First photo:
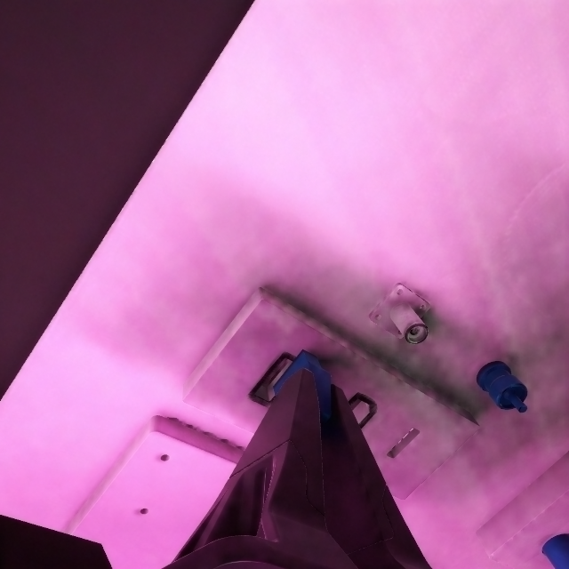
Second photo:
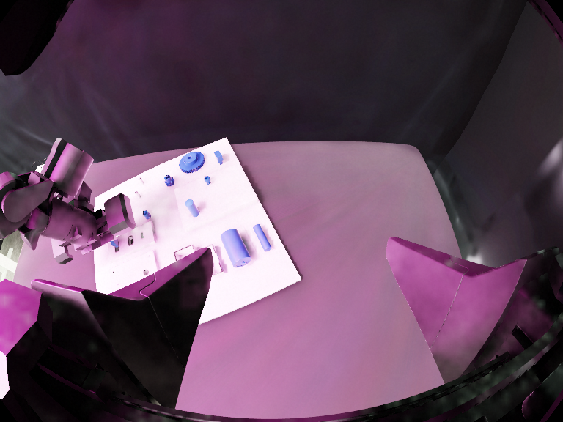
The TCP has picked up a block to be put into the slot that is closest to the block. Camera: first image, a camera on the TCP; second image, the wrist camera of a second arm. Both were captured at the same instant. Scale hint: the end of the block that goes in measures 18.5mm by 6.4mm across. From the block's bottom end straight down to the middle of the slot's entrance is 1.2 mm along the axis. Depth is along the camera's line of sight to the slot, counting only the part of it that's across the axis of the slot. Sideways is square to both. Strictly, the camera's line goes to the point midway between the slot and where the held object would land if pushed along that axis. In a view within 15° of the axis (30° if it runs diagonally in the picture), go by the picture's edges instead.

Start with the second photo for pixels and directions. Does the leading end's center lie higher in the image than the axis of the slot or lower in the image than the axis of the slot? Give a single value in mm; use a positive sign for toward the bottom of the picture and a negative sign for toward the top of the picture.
-6.4

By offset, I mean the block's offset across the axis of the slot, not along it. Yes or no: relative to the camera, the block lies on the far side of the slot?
Yes

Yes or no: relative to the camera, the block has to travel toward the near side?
Yes

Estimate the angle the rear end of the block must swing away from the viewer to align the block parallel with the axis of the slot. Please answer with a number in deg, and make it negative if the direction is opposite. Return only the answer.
-1

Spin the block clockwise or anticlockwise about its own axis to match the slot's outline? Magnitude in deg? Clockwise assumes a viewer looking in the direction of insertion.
1° clockwise
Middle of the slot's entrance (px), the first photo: [277, 380]
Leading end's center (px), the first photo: [294, 371]
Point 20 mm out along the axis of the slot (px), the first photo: [286, 419]
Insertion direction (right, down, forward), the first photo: [-0.16, -0.44, 0.88]
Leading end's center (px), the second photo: [117, 243]
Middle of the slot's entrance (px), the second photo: [116, 247]
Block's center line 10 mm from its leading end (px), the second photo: [114, 241]
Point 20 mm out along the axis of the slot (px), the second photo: [111, 242]
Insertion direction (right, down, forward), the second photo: [0.03, 0.52, 0.85]
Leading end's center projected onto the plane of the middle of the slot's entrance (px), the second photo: [117, 243]
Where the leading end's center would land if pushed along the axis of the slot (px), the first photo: [294, 369]
